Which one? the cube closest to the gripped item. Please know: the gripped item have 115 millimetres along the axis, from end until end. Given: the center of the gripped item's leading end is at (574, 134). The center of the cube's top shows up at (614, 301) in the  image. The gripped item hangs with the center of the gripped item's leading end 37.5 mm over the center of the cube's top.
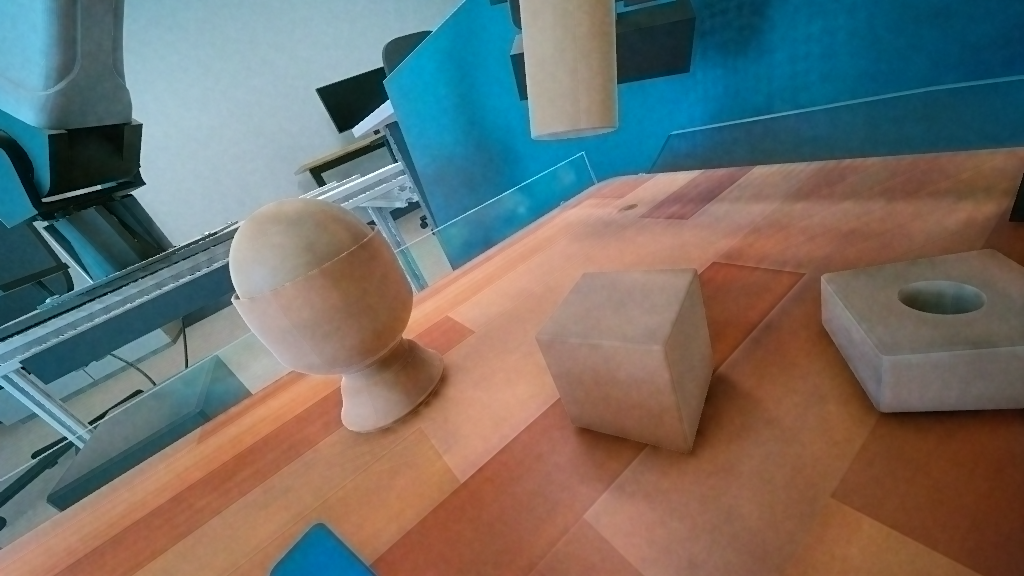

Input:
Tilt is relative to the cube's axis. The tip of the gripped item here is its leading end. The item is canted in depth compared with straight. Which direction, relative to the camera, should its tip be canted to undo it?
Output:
Away from the camera

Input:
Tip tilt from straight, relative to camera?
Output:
12° toward the camera.

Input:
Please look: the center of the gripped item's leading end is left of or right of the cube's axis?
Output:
Right

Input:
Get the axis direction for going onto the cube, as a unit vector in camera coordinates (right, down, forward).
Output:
[0.36, 0.83, 0.42]

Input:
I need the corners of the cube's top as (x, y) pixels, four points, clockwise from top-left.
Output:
(583, 271), (697, 266), (664, 348), (532, 336)

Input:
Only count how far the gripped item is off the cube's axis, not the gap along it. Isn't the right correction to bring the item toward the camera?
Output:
No

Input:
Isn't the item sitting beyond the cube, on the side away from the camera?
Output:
No

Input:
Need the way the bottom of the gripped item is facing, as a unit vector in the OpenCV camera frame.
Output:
[0.10, 0.95, 0.29]

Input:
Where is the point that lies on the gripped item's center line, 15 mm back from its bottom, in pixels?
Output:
(569, 40)

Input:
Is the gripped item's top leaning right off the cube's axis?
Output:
Yes

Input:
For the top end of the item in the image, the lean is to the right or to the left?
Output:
right

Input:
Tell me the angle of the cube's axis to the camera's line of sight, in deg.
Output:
58°

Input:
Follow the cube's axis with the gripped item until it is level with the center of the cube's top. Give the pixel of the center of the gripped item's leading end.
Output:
(623, 304)
